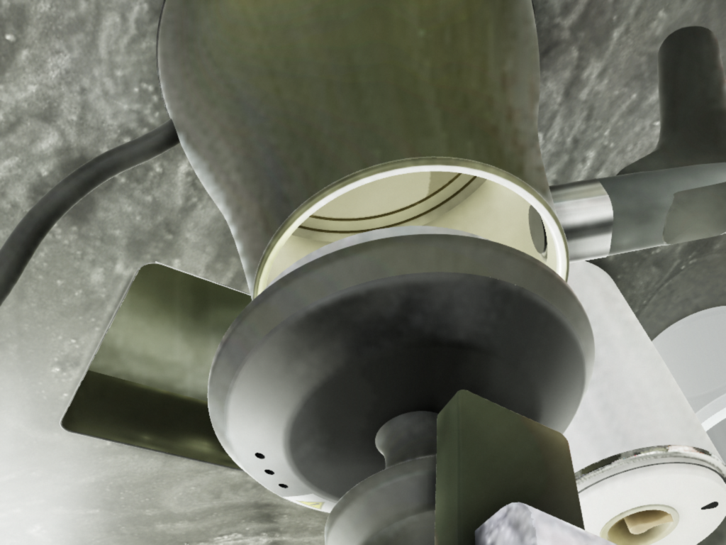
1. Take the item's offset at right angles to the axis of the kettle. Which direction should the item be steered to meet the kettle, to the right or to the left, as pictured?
It should be steered to the right.

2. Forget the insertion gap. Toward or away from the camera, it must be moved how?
Away from the camera

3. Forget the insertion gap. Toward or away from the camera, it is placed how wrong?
Too much toward the camera
